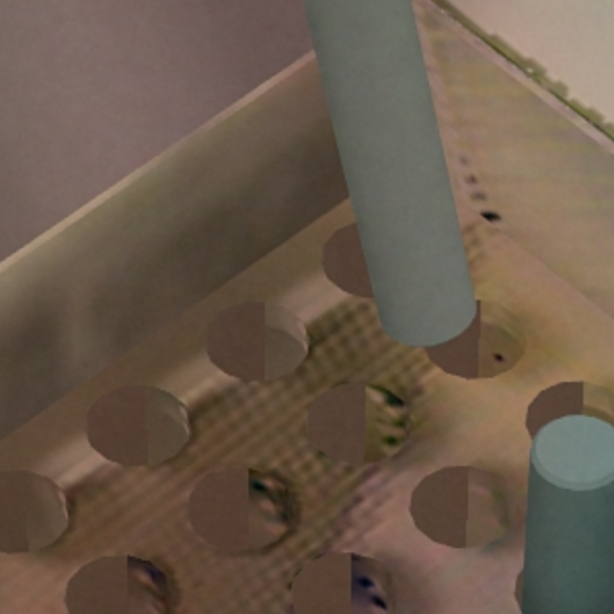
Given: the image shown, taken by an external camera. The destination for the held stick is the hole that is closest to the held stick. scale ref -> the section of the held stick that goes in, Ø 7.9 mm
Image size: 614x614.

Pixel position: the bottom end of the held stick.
(429, 318)
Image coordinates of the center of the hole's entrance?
(462, 506)
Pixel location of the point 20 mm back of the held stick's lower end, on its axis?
(386, 129)
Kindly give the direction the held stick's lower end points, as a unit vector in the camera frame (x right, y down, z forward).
[0.12, 0.73, 0.67]
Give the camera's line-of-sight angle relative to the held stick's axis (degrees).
50
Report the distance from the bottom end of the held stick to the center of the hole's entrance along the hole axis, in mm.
22.1
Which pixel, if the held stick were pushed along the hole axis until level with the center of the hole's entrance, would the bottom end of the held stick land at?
(424, 491)
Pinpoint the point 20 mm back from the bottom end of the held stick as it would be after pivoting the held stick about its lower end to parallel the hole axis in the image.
(434, 152)
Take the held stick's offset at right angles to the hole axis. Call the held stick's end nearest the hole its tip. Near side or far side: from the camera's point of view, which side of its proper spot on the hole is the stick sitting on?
Far side
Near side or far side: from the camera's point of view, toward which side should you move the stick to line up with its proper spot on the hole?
Near side
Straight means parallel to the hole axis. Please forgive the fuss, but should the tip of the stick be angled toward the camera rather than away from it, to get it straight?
No
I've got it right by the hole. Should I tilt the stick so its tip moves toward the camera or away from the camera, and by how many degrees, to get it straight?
Tip away from the camera, 8°
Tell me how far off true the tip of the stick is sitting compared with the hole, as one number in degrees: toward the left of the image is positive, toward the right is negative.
-11°
